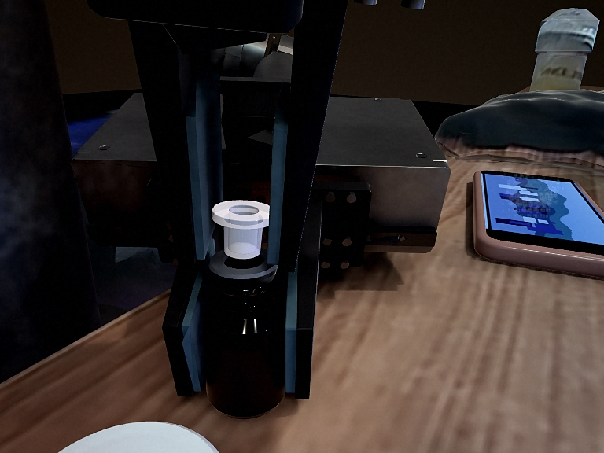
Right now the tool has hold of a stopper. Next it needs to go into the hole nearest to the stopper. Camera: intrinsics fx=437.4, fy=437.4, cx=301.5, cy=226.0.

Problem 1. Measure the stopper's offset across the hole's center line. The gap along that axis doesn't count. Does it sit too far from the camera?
Yes.
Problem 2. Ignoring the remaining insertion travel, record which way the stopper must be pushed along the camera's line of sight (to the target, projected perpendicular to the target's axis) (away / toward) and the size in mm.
Toward, 1.8 mm
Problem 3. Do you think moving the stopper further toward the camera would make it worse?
No
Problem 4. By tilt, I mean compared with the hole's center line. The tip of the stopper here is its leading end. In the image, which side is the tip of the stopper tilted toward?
Left
